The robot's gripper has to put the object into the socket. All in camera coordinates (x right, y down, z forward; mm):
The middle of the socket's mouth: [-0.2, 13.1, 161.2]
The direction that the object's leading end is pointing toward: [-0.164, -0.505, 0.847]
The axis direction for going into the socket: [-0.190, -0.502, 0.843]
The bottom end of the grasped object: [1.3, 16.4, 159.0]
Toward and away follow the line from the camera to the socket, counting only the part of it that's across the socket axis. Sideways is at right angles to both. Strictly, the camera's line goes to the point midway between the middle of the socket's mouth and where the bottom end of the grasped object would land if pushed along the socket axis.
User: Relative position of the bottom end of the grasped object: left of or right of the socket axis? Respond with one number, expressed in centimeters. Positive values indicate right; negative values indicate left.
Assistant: 0.03
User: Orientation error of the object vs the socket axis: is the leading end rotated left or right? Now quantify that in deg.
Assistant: right, 1.5°
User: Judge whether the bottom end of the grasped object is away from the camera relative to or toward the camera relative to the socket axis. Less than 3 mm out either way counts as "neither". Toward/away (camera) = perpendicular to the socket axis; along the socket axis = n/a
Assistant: neither
